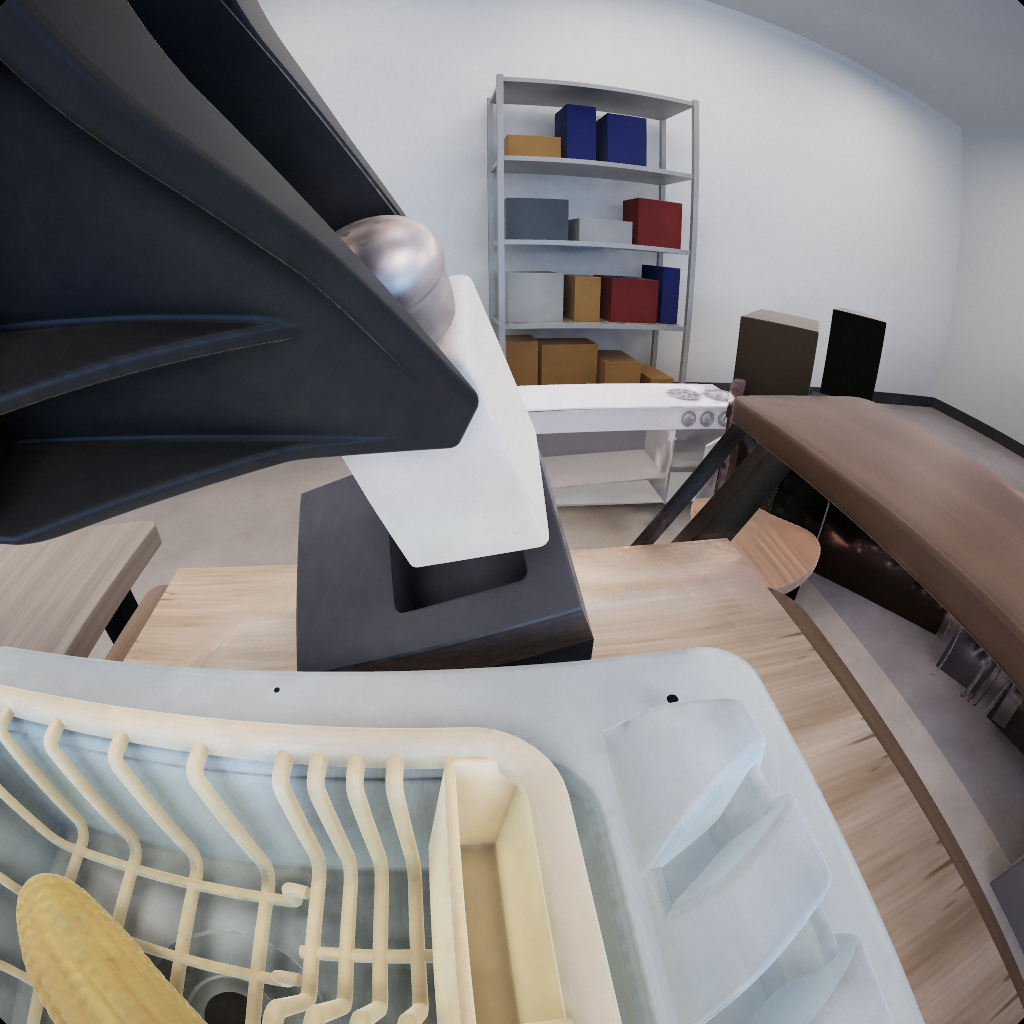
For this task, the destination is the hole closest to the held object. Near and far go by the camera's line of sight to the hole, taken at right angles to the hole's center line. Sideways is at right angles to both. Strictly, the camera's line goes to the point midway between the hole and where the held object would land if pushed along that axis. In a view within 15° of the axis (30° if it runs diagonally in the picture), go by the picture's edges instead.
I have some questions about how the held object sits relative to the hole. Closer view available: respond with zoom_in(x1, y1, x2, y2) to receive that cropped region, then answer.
zoom_in(220, 110, 750, 640)
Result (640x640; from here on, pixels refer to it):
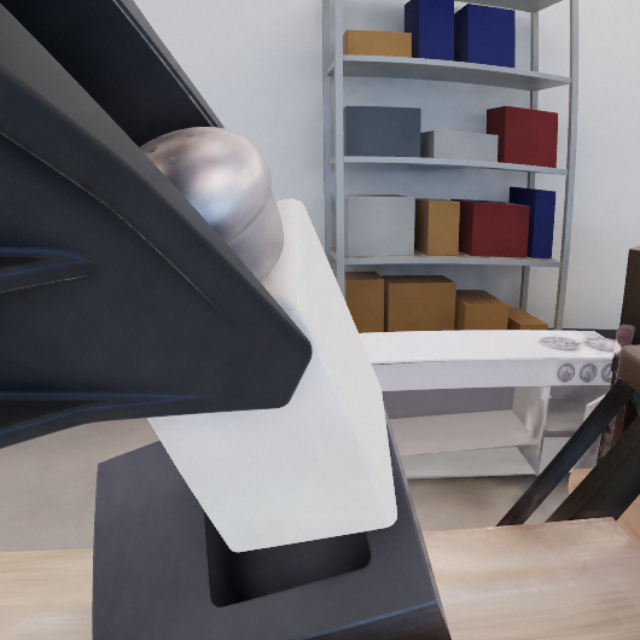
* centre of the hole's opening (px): (278, 514)
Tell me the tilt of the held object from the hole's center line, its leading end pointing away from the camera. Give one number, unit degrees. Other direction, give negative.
3
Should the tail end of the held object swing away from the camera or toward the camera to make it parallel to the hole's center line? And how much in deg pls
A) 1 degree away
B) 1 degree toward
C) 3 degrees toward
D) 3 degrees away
D
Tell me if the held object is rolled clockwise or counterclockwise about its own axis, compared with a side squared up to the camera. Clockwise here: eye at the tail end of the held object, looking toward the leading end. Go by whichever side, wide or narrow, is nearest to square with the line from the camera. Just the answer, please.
clockwise
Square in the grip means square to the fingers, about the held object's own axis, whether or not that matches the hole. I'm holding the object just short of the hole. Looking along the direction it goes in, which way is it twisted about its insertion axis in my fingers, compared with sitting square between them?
Clockwise
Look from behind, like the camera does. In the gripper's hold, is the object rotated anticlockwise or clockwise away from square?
It's rotated clockwise by 7 degrees.
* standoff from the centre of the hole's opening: 18.6 mm
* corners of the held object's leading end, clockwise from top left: (233, 415), (381, 386), (399, 528), (228, 554)
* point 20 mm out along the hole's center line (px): (246, 473)
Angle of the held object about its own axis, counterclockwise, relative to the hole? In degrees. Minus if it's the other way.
-7
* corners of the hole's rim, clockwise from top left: (201, 472), (341, 426), (373, 565), (211, 609)
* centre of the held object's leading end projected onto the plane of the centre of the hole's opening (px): (332, 506)
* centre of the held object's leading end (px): (308, 466)
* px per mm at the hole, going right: 4.0
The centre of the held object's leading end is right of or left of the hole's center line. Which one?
right
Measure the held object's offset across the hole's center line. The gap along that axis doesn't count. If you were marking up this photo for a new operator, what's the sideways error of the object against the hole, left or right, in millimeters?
Right, 11.9 mm
